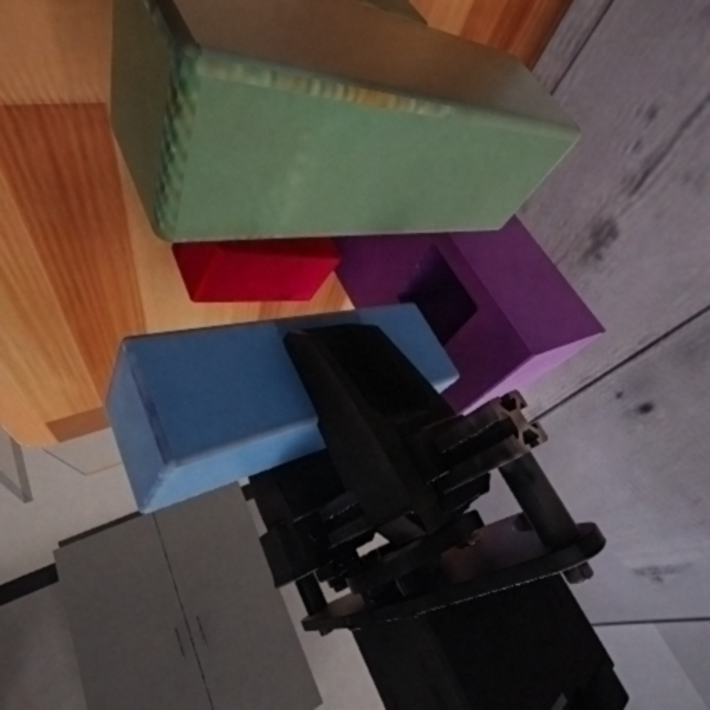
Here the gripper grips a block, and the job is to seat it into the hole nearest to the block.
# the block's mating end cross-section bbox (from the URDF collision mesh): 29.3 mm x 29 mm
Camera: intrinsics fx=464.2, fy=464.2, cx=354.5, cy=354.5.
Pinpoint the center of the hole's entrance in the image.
[433, 301]

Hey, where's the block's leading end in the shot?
[411, 361]

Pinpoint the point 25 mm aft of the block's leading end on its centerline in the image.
[356, 375]

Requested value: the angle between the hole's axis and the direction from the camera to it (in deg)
47

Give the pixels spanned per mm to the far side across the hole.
1.9

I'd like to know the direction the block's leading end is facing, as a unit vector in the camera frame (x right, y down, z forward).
[0.74, -0.15, 0.66]

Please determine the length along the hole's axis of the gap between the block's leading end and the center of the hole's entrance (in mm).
20

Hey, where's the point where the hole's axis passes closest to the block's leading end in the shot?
[391, 310]

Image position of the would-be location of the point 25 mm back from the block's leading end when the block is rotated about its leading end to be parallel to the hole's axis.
[349, 379]

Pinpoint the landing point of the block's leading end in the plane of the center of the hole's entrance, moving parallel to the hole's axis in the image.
[453, 349]

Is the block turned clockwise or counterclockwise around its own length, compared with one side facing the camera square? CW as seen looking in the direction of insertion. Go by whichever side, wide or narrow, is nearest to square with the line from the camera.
Counterclockwise

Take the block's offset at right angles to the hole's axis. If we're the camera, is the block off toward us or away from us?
toward us

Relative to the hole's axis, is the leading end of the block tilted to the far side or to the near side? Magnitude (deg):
9° to the far side

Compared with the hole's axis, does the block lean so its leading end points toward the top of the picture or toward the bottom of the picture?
Down

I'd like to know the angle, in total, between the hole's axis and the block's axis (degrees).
9
